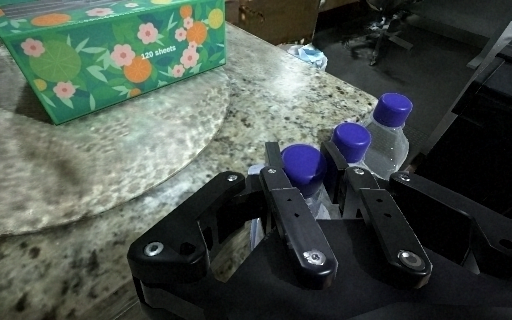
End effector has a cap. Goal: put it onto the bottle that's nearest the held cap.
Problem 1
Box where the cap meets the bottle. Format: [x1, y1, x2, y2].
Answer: [240, 140, 340, 240]
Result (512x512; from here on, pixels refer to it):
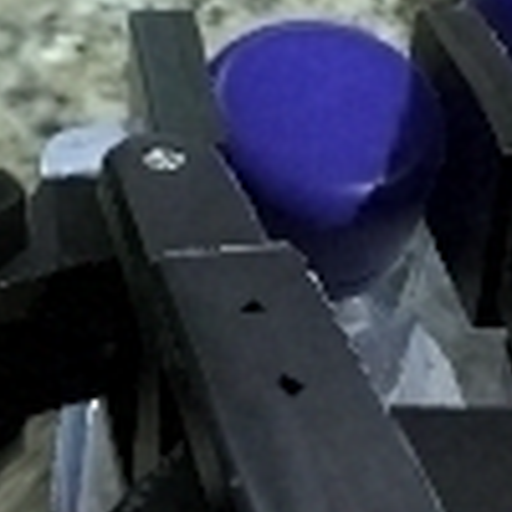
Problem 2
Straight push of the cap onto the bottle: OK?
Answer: Not yet. Swing the cap's tail end 3° away from the camera, pivoting on its lower end. Move the cap 6.8 mm right and 3.0 mm toward the camera. Then slide it straight on.
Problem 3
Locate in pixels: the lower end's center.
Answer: [294, 205]
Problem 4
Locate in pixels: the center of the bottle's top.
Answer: [335, 261]
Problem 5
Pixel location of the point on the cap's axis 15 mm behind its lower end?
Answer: [315, 130]
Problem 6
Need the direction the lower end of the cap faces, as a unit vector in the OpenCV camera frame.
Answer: [-0.05, 0.64, 0.77]
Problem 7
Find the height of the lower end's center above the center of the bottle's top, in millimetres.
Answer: 4.5
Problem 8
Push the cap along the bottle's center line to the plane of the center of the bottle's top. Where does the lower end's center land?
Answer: [288, 228]
